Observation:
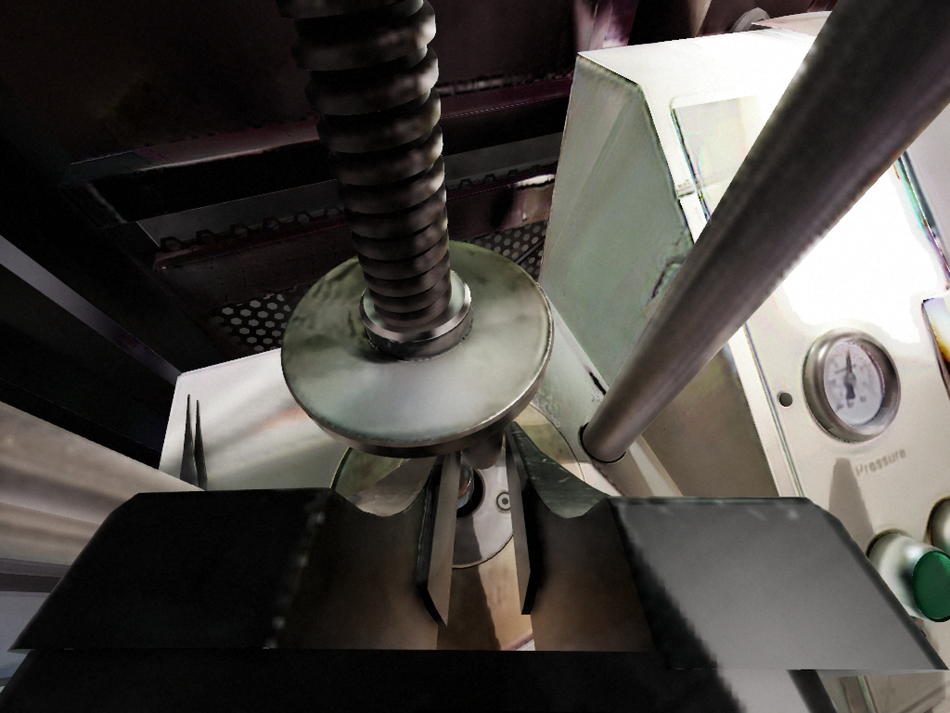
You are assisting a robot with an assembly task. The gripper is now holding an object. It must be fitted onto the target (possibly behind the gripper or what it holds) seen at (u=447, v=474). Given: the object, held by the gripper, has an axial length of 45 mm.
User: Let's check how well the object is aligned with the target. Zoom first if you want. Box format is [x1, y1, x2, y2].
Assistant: [380, 350, 590, 560]
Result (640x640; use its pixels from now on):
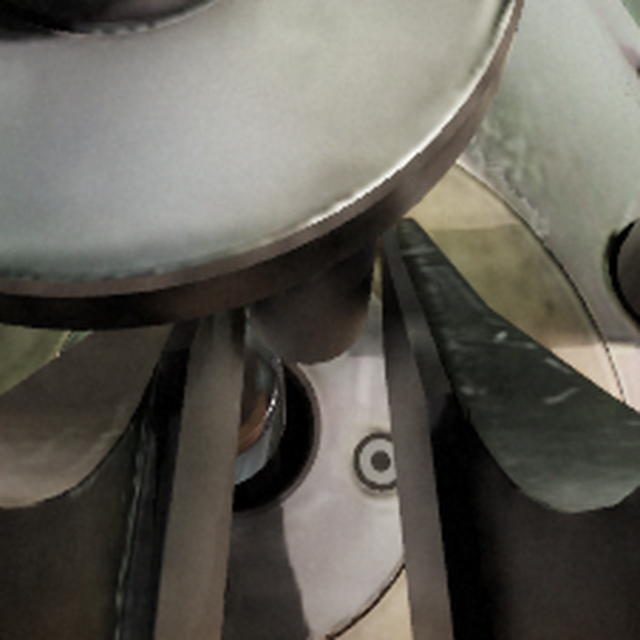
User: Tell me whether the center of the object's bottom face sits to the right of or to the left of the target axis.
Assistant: right
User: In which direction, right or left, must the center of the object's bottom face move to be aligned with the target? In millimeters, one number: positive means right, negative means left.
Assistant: -16.9
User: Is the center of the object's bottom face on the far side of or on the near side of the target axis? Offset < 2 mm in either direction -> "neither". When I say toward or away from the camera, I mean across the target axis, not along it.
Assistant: far side
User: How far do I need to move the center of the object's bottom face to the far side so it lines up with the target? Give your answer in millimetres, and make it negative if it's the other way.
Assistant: -5.3
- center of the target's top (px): (204, 379)
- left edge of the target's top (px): (124, 390)
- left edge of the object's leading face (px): (248, 313)
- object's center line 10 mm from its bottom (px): (307, 284)
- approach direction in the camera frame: [0.01, 0.59, 0.80]
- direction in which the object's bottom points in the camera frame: [0.03, 0.52, 0.85]
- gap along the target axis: 11.0 mm
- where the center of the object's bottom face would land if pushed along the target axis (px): (308, 330)
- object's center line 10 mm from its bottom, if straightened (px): (308, 278)
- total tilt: 5°
